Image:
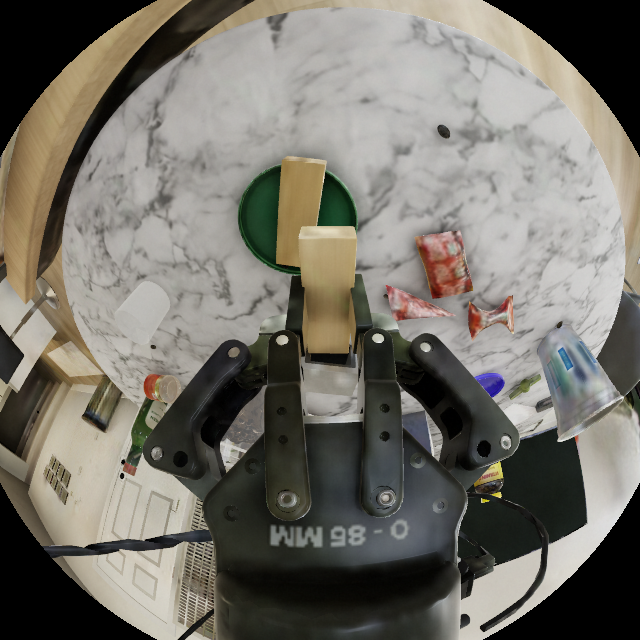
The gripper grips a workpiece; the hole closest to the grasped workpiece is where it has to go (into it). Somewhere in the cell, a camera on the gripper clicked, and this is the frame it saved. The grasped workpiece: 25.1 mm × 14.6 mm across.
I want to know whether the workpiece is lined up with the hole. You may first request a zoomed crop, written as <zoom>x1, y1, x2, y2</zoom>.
<zoom>220, 200, 420, 400</zoom>
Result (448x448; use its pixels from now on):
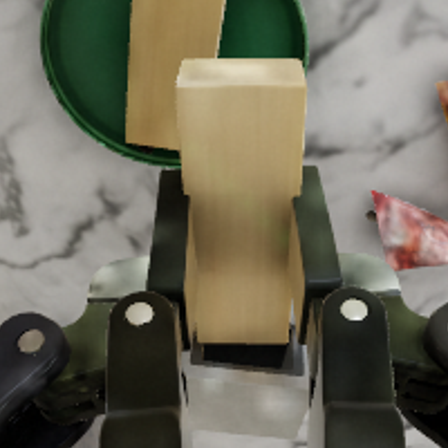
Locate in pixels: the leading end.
(242, 324)
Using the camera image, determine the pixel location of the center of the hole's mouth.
(248, 344)
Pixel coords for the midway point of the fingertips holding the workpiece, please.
(240, 199)
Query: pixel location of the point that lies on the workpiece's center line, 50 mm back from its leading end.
(242, 176)
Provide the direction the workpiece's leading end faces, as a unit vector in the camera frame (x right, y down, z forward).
[0.03, 0.73, 0.69]
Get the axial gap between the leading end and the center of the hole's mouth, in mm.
4.7 mm
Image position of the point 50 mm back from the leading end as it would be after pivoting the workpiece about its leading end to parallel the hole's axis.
(269, 179)
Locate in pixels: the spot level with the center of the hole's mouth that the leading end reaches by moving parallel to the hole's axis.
(241, 334)
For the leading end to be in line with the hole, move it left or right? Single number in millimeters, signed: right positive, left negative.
2.6
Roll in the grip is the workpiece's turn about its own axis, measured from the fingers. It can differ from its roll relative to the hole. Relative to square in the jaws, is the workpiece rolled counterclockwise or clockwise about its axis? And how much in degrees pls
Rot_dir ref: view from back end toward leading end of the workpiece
Clockwise, 2°
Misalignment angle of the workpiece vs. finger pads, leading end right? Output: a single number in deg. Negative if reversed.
0
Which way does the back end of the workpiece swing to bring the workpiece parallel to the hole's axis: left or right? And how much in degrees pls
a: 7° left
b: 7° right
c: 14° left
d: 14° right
b
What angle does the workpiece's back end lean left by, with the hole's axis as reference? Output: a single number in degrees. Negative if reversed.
7
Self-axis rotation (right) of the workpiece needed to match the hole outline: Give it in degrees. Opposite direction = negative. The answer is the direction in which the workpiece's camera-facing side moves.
-2
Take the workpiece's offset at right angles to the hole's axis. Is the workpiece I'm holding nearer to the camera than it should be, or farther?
It's farther than it should be.
